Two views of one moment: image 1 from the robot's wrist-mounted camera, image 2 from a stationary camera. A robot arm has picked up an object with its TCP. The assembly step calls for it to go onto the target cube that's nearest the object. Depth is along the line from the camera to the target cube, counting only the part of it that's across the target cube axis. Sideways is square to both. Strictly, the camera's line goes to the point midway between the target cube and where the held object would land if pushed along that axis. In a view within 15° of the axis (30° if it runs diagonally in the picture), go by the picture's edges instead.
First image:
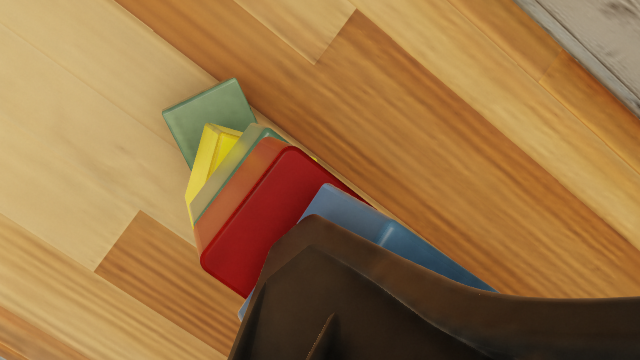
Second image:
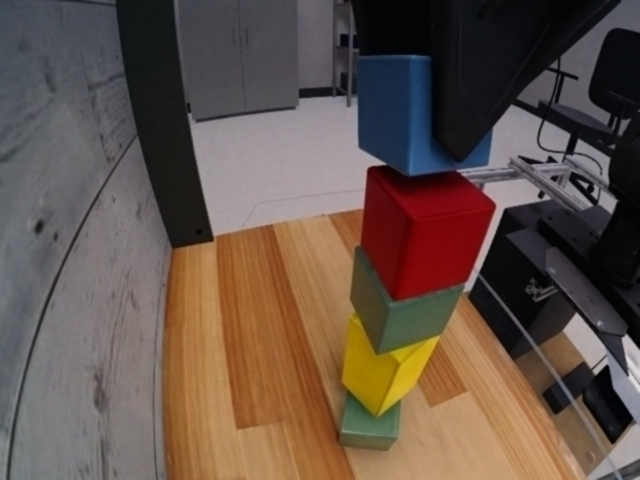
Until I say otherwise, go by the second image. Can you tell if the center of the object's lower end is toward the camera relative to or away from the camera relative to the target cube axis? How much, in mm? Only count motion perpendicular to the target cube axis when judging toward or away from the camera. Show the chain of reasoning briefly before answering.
The second image: leading end at (421, 156), target cube at (431, 183)
The first image: leading end at (338, 283), target cube at (302, 246)
Let g be the gap along the axis, d the offset away from the second image's camera, and s the offset to the right in the second image
s ≈ -4.2 mm
In the second image it looks 7.4 mm out along the axis: 0.9 g + 0.44 d + 0.01 s = 7.4
In the first image it looks 9.7 mm out along the axis: 0.3 g + 0.86 d - 0.41 s = 9.7
Solving: g = 4.5 mm, d = 7.7 mm
=> Away, 7.7 mm
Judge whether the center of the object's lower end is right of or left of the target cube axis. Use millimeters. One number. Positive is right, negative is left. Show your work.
Leading end at (421, 156), target cube at (431, 183)
Gap along the axis ≈ 4.5 mm
Pushed straight on, it lands at (419, 169)
Its miss has a component of 14.2 px left
Scale that way ≈ 3.39 px/mm
Offset = 14.2 / 3.39 = 4.2 mm
=> -4.2
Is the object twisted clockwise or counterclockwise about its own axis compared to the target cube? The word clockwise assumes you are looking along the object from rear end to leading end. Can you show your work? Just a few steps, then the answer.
Across its leading end, its midline runs from (379, 161) to (457, 153)
Matched to the target cube, that would run from (377, 160) to (459, 153)
So it's rolled about 4° counterclockwise
=> Counterclockwise
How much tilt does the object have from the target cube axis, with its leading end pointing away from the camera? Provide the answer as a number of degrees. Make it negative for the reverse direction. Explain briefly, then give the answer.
If it were straight, the object would be seen about 68° from end-on
It's seen about 74° from end-on
Its rear end leans 74 - 68 = 6° away from the camera, so its leading end points toward the camera
=> -6
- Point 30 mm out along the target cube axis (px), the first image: (342, 291)
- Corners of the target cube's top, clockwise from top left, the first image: (289, 139), (405, 230), (314, 349), (192, 264)
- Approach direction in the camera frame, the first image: [-0.23, -0.12, 0.97]
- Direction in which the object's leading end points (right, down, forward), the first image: [-0.33, -0.19, 0.92]
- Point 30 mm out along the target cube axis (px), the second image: (449, 78)
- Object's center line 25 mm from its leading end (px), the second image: (425, 72)
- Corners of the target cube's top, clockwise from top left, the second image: (363, 165), (443, 159), (501, 206), (411, 220)
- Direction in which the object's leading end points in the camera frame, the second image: [0.05, 0.85, 0.52]
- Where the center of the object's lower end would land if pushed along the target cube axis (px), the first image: (333, 277)
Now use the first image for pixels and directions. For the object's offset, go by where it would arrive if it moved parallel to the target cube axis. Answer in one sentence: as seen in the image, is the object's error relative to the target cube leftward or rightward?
Its error is rightward.
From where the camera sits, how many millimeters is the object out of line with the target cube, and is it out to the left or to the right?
6.1 mm, to the right
